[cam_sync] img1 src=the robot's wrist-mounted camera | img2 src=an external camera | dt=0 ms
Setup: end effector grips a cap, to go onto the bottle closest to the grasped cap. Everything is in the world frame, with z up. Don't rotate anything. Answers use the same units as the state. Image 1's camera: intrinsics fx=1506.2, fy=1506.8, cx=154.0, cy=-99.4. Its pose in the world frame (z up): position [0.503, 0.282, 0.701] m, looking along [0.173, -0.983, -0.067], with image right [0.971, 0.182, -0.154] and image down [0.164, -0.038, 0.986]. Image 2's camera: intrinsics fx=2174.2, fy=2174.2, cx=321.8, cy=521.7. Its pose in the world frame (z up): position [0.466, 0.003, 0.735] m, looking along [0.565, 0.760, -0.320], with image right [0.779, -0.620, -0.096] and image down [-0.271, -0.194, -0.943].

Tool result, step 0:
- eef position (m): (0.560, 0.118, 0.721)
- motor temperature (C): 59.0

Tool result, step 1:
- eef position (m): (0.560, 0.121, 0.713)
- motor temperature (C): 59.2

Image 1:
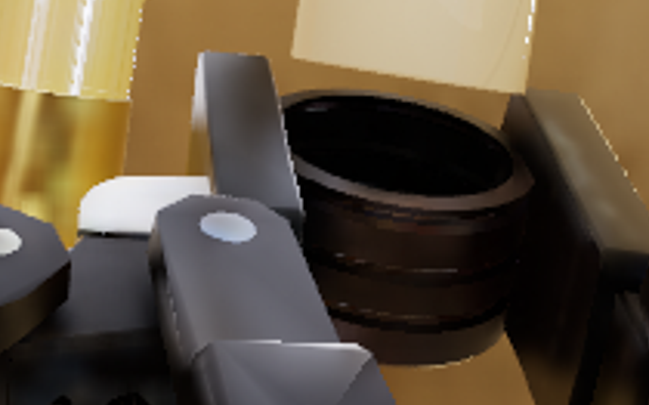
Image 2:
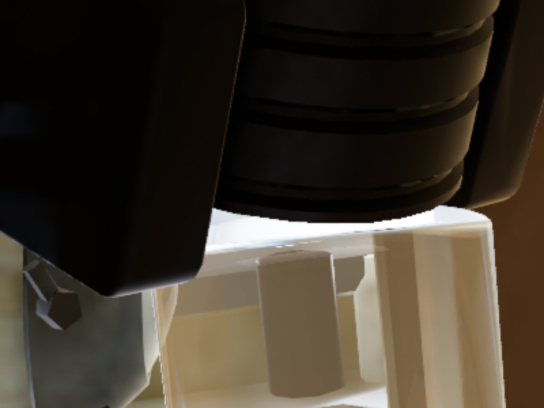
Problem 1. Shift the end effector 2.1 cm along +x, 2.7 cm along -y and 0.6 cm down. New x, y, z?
(0.581, 0.094, 0.707)
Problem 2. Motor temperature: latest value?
59.2 C
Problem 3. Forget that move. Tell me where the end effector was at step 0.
(0.560, 0.118, 0.721)
